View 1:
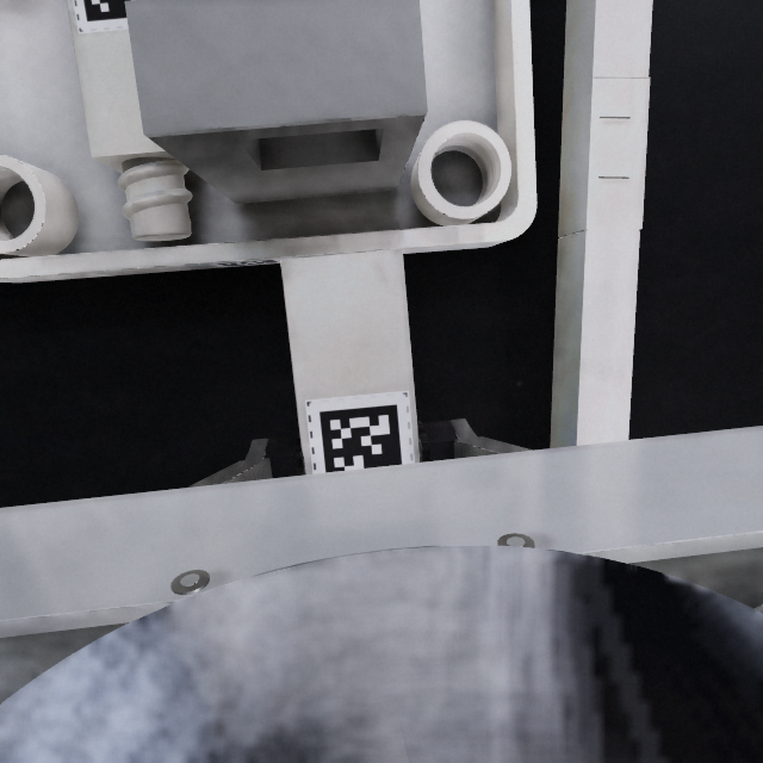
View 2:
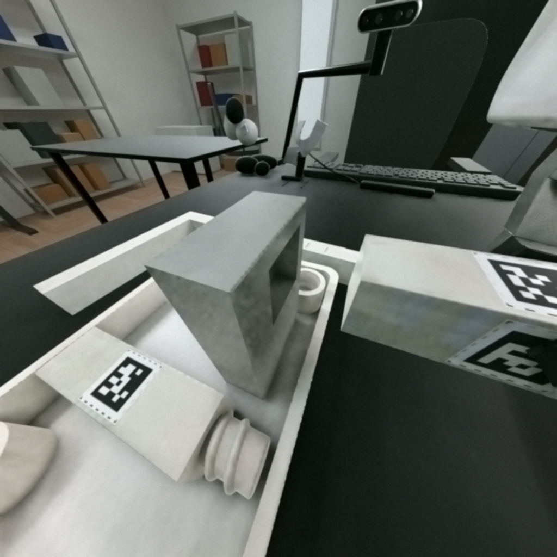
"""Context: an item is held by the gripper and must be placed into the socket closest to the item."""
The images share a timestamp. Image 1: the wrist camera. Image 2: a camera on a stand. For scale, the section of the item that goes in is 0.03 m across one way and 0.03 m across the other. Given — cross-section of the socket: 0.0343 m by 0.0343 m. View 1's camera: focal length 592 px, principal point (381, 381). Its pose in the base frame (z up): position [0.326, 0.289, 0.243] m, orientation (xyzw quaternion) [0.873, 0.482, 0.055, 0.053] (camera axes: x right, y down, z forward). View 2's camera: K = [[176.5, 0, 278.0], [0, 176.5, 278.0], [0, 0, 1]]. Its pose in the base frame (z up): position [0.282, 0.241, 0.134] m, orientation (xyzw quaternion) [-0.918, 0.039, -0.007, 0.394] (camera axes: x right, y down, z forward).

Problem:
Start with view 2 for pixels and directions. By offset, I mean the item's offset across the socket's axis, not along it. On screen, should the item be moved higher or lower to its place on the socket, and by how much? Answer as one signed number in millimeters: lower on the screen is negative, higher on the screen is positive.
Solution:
-4.2 mm
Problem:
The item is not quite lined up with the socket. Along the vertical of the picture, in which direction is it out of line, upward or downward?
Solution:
Upward
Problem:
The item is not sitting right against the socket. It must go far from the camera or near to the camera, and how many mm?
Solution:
Near to the camera, by 1.9 mm.
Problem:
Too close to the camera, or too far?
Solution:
Too far.
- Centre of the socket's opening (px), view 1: (316, 151)
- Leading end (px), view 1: (342, 258)
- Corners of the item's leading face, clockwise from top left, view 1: (279, 259), (402, 248), (394, 258), (292, 267)
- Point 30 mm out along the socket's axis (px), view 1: (327, 266)
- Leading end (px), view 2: (353, 282)
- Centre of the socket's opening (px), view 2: (286, 275)
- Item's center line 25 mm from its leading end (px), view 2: (422, 298)
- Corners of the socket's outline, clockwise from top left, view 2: (300, 224), (296, 278), (272, 326), (268, 270)
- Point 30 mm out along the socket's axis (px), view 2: (355, 293)
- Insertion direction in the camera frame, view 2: [-0.92, -0.25, 0.29]
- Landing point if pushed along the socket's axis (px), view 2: (289, 267)
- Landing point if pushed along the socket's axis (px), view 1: (332, 148)
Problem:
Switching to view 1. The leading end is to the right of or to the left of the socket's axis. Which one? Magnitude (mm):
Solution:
4.2 mm right
